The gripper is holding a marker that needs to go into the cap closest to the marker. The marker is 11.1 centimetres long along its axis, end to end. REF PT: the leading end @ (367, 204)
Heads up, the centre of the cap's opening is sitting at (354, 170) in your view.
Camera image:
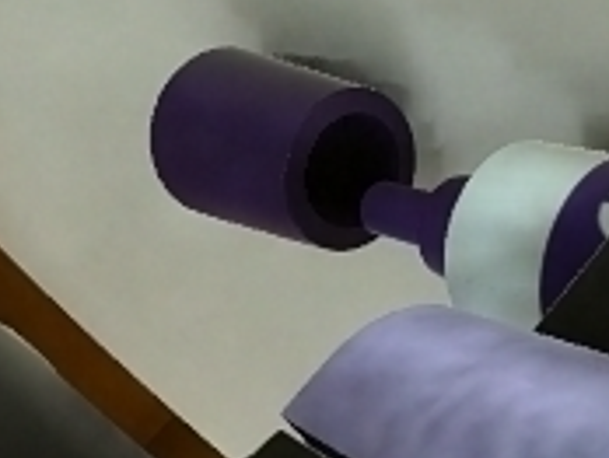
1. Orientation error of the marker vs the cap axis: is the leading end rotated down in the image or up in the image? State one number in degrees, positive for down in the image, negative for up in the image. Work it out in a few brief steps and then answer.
Leading end at (367, 204)
20 mm back along its center line: (525, 244)
If it were straight, that would be at (522, 253)
The difference has a component of 9.5 px up in the image
At about 12.38 px/mm, that's 9.5 / 12.38 = 0.8 mm
Its rear end leans asin(0.8 / 20) = 2° that way, so its leading end points down in the image
Final answer: +2
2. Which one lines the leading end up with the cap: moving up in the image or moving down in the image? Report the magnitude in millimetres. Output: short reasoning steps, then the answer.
Leading end at (367, 204), cap at (354, 170)
Gap along the axis ≈ 2.5 mm
Pushed straight in, it lands at (351, 198)
Its miss has a component of 27.4 px down in the image
Scale that way ≈ 10.54 px/mm
Offset = 27.4 / 10.54 = 2.6 mm
Final answer: 2.6 mm up
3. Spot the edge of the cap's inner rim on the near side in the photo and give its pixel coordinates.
(308, 156)
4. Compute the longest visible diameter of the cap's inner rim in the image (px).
118
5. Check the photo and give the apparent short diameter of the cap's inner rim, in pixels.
91
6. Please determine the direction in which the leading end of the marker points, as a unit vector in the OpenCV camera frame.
[-0.72, -0.07, 0.69]
